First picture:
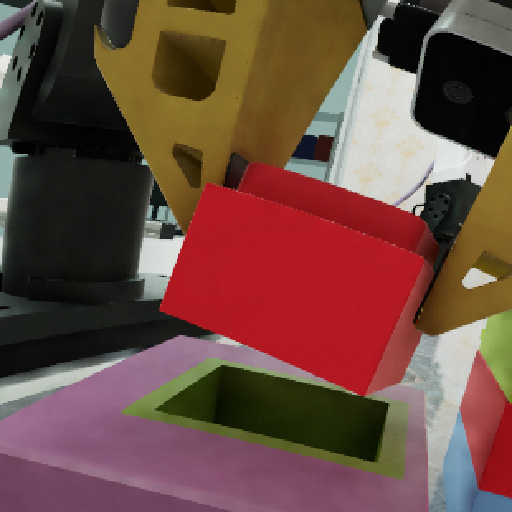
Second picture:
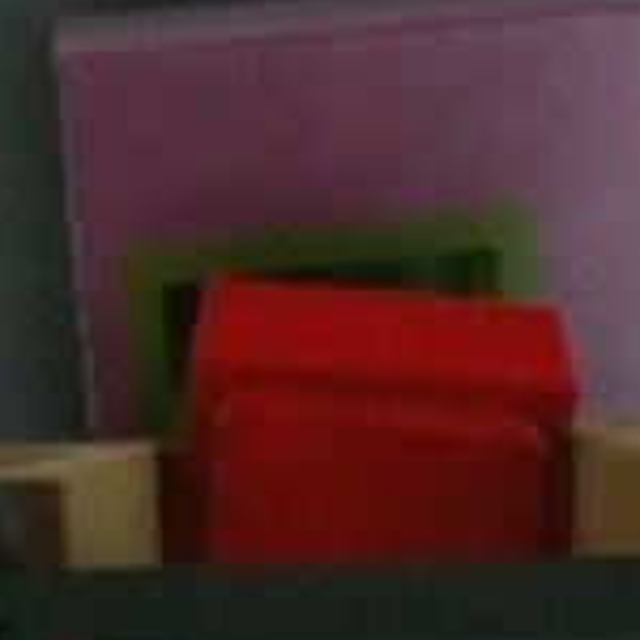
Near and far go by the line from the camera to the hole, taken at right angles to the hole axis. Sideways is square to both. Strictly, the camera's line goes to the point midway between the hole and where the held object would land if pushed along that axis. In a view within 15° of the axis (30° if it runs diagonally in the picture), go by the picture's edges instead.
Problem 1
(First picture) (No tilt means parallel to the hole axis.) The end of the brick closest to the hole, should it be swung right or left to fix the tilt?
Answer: It should be swung right.
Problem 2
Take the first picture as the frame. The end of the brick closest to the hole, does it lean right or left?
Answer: It leans left.
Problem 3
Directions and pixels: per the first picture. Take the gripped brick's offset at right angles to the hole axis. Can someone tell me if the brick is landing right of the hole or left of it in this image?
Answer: It's landing left of it.
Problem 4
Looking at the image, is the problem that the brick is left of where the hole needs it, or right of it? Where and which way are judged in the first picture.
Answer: It's left of it.
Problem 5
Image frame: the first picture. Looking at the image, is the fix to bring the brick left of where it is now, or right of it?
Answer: The fix is to bring it right.
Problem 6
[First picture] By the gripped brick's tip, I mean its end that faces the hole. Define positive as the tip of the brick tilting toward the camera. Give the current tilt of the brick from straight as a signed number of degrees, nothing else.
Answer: 4
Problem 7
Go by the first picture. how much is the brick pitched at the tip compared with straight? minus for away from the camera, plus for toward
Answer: +4°
